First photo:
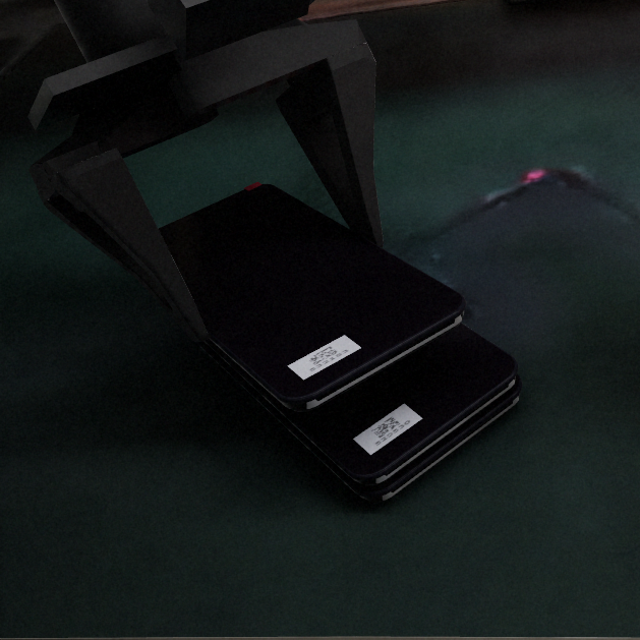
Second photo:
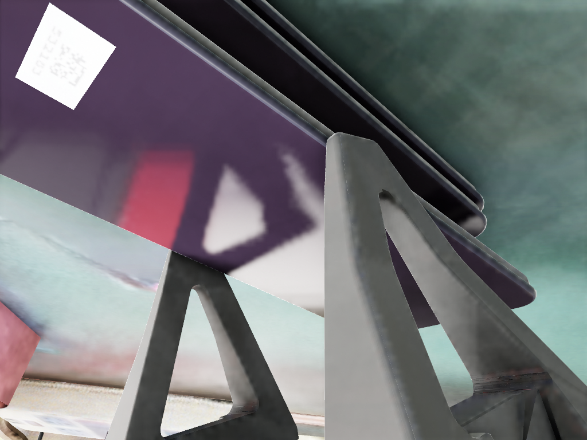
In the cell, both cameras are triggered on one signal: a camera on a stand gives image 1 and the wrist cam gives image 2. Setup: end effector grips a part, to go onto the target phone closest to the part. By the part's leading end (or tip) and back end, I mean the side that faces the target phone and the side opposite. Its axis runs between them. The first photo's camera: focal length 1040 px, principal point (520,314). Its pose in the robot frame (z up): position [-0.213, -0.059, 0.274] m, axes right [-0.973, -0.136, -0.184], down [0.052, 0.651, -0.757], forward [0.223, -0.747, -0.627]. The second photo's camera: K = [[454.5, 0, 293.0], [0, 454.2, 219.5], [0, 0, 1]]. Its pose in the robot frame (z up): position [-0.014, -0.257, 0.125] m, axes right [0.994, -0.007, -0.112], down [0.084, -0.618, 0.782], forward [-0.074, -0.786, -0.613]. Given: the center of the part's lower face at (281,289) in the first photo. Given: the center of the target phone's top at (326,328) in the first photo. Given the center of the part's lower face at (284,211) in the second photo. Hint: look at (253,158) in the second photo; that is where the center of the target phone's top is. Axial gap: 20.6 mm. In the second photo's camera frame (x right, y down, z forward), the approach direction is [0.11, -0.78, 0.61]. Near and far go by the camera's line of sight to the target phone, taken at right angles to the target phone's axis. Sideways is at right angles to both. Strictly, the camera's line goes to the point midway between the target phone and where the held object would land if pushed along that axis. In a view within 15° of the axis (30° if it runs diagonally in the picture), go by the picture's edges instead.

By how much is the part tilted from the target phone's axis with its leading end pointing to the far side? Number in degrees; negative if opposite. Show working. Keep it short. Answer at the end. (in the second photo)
If it were straight, the part would be seen about 51° from end-on
It's seen about 57° from end-on
Its back end leans 57 - 51 = 6° to the far side, so its leading end points to the near side
Answer: -6
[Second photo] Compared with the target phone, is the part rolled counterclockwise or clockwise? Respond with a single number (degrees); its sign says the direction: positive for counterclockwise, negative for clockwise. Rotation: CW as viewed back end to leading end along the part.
-1
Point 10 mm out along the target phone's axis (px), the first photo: (319,309)
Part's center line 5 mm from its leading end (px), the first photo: (278,279)
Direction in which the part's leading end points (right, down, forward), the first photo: [0.16, 0.82, 0.55]
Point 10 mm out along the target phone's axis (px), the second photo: (248,180)
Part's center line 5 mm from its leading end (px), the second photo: (282,225)
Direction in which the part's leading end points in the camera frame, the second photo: [0.12, -0.84, 0.53]
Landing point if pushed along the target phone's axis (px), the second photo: (292,163)
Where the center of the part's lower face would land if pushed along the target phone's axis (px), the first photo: (298,328)
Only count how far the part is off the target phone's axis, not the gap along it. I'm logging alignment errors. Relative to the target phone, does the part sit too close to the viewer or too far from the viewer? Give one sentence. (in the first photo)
It sits too far from the viewer.
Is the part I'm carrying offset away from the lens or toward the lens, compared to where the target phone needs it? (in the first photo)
It's offset away from the lens.
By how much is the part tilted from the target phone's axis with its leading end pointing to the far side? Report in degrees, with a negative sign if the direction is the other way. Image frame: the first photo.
-5
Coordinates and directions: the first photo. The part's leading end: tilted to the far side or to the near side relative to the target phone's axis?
Near side
